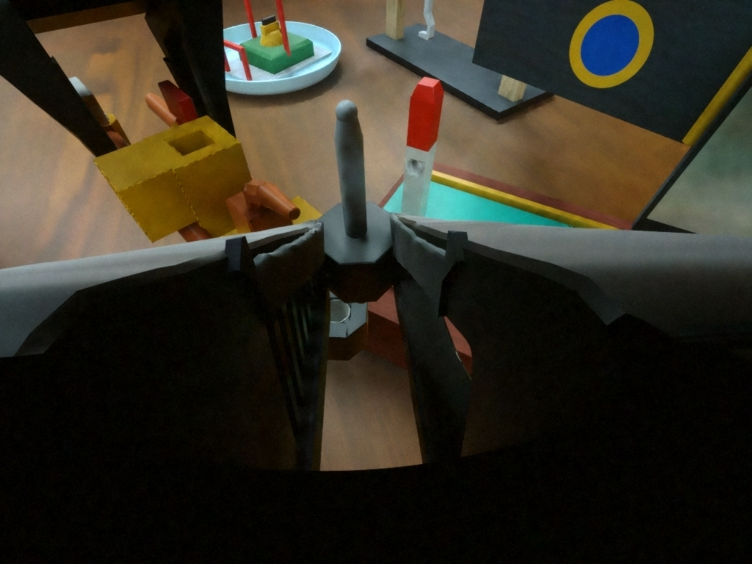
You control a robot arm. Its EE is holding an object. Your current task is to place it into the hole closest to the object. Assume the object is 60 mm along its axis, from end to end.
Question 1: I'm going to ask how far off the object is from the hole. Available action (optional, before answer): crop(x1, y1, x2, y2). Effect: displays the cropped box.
crop(280, 200, 430, 350)
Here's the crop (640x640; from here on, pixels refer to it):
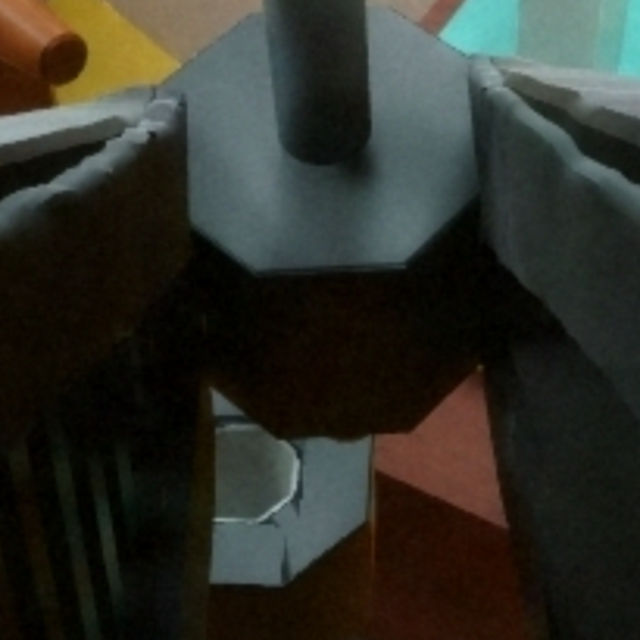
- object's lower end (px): (347, 414)
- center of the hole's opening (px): (240, 469)
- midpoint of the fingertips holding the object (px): (331, 188)
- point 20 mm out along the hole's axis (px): (215, 302)
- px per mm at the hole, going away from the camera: 11.1
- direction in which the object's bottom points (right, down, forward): [0.01, 0.54, 0.84]
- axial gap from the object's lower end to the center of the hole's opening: 10 mm
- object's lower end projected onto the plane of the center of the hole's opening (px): (350, 492)
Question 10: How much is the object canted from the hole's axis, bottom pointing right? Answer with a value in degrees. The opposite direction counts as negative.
1
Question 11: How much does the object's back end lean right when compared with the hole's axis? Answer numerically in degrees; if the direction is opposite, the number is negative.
-1
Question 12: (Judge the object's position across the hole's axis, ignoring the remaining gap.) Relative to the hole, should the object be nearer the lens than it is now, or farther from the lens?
Farther
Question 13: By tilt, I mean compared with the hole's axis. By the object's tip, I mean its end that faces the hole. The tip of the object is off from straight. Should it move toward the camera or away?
toward
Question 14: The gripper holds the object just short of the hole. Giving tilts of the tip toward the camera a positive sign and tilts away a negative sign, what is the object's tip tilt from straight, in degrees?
-4°
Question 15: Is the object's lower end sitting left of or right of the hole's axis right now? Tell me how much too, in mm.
right, 8 mm
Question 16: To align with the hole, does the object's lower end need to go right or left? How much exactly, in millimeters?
left, 8 mm
